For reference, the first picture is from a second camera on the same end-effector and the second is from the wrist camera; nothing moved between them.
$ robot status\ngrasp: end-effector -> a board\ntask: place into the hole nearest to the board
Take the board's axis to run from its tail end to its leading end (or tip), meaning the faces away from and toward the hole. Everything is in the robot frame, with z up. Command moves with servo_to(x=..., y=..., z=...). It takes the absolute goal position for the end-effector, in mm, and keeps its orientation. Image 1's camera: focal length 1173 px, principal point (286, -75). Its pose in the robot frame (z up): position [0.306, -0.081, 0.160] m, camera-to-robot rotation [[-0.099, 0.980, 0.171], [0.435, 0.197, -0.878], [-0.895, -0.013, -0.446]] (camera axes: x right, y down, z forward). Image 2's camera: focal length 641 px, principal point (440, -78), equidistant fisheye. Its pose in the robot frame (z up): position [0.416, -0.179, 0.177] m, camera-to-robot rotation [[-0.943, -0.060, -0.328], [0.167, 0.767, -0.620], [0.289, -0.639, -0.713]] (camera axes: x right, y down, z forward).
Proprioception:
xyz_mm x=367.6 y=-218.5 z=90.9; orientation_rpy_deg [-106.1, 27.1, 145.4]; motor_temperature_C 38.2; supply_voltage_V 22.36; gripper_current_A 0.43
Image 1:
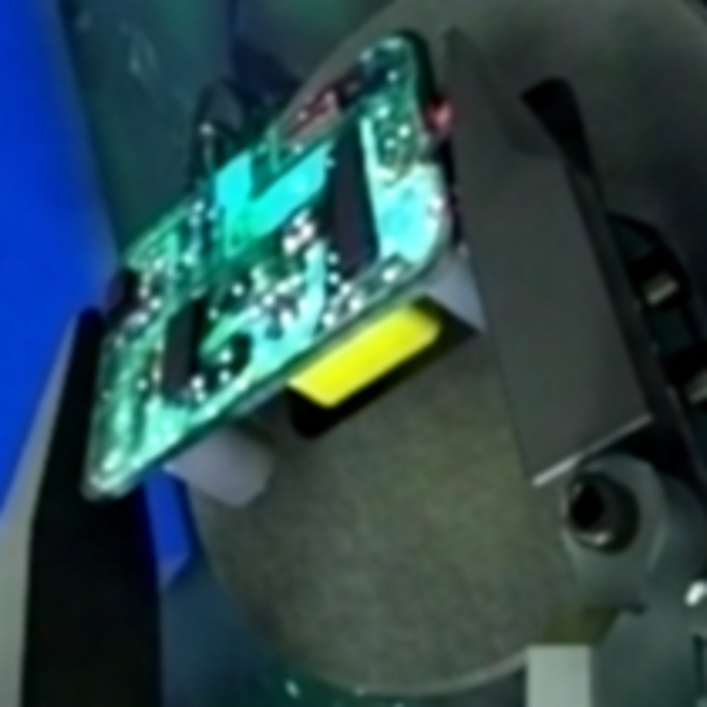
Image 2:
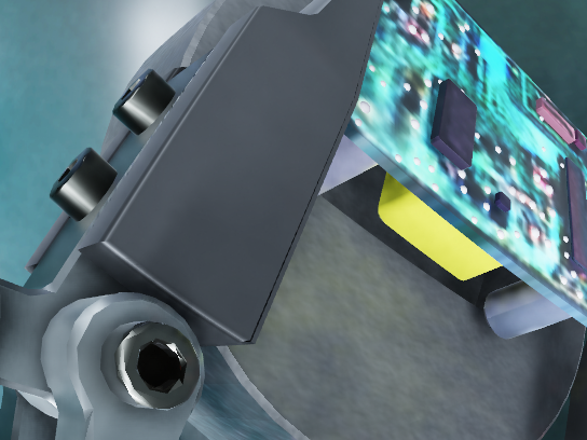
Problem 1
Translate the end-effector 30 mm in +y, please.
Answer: servo_to(x=367.6, y=-188.5, z=90.9)
